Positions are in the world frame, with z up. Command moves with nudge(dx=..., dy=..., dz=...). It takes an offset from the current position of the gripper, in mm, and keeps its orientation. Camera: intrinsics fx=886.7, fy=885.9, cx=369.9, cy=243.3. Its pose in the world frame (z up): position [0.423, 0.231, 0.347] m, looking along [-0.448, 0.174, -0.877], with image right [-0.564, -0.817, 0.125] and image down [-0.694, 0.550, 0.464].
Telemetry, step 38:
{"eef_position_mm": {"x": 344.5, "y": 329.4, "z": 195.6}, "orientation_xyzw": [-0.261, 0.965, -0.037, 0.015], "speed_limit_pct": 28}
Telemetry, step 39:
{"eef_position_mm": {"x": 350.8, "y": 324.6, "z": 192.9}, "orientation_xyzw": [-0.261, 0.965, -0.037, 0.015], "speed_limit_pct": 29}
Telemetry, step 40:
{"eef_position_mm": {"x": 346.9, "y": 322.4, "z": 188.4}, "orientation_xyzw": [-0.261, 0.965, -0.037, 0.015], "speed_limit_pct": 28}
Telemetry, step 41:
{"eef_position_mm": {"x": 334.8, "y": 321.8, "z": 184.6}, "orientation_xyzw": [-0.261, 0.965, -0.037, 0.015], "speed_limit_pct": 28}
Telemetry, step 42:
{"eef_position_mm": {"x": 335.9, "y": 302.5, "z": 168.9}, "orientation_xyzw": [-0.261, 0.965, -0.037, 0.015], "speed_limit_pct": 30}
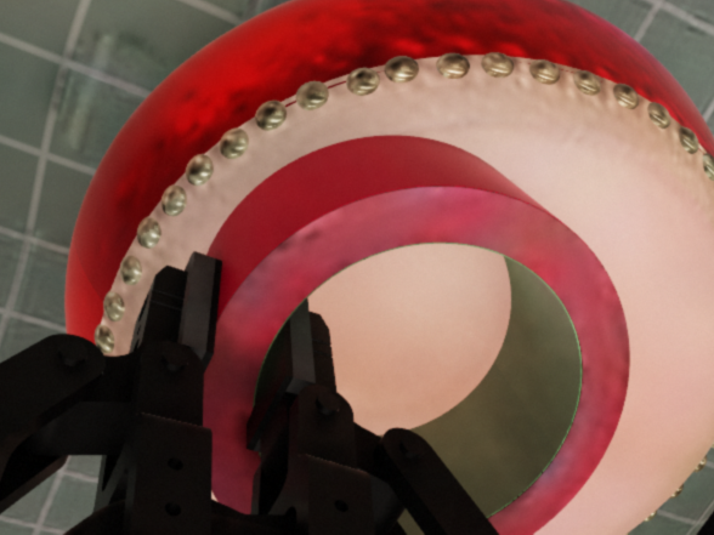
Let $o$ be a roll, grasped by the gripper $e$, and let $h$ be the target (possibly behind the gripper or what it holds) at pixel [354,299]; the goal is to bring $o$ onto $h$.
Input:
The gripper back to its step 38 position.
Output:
nudge(dx=8.6, dy=26.9, dz=26.7)
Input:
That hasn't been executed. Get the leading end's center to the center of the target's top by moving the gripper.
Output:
nudge(dx=3.6, dy=5.3, dz=-9.9)
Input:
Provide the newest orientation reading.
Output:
[-0.261, 0.965, -0.037, 0.015]
